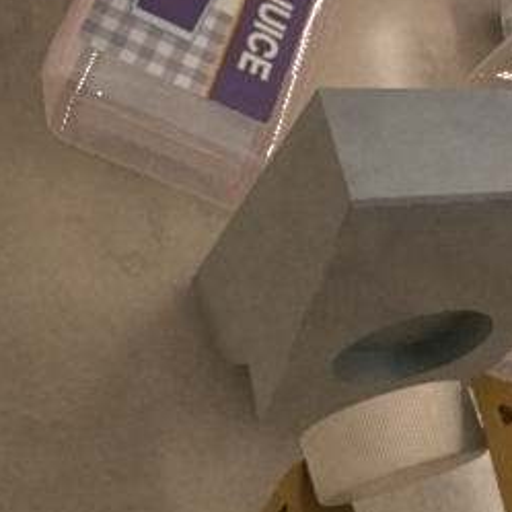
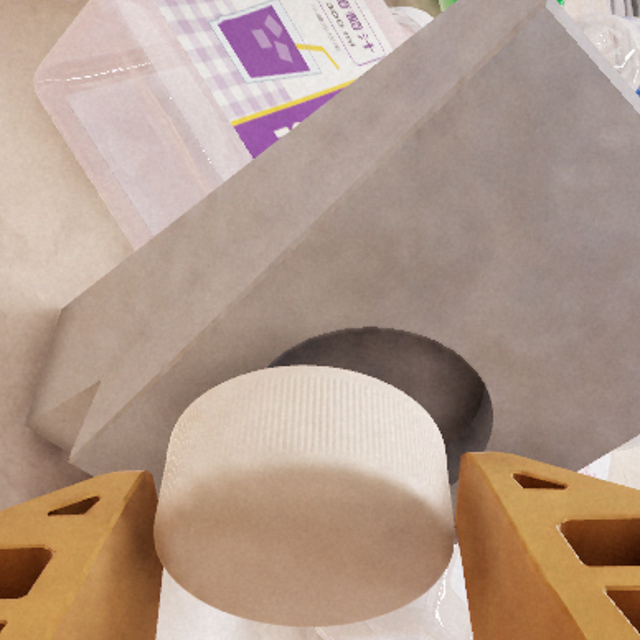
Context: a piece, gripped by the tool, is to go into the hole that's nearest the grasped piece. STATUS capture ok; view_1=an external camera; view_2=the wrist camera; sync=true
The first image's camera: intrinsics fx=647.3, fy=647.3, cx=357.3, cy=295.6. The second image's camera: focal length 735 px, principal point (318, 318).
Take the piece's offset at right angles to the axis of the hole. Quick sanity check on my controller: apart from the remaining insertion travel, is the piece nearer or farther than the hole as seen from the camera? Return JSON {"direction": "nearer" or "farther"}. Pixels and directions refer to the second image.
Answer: {"direction": "nearer"}
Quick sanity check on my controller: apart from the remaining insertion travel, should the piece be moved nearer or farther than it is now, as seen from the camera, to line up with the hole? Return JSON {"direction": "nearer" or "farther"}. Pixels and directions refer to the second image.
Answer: {"direction": "farther"}
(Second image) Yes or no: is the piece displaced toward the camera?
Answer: Yes
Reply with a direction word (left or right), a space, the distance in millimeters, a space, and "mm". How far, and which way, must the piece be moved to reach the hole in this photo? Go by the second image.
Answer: right 8 mm
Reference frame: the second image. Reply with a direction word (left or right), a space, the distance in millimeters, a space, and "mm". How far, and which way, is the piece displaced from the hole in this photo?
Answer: left 8 mm
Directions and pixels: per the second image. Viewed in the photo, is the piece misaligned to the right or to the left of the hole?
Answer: Left
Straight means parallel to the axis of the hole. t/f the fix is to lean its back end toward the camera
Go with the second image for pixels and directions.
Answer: true
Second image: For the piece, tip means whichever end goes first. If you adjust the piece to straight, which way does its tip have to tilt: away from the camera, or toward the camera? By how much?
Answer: Away from the camera, 4 degrees
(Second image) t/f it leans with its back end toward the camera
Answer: false
